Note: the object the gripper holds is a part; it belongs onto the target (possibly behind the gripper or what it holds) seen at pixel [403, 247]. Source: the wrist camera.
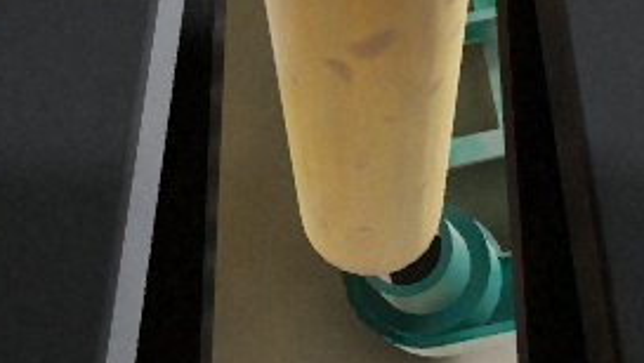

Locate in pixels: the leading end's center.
(371, 206)

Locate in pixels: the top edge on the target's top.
(404, 198)

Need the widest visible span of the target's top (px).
100 px

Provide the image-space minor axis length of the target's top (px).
96 px

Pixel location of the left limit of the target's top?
(354, 248)

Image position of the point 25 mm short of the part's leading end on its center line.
(370, 159)

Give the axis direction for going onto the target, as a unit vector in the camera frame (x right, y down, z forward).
[0.11, 0.24, 0.96]

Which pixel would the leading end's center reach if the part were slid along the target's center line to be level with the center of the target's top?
(407, 243)

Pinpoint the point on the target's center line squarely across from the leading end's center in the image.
(366, 211)

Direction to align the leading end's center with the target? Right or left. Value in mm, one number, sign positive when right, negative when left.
-0.6

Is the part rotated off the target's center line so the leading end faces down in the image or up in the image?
Down

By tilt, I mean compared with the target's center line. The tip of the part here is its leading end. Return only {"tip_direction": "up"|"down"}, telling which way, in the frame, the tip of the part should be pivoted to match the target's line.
{"tip_direction": "up"}

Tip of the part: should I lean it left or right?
Right.

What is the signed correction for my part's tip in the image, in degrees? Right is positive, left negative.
9°

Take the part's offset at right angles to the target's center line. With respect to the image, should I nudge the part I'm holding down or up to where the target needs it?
down
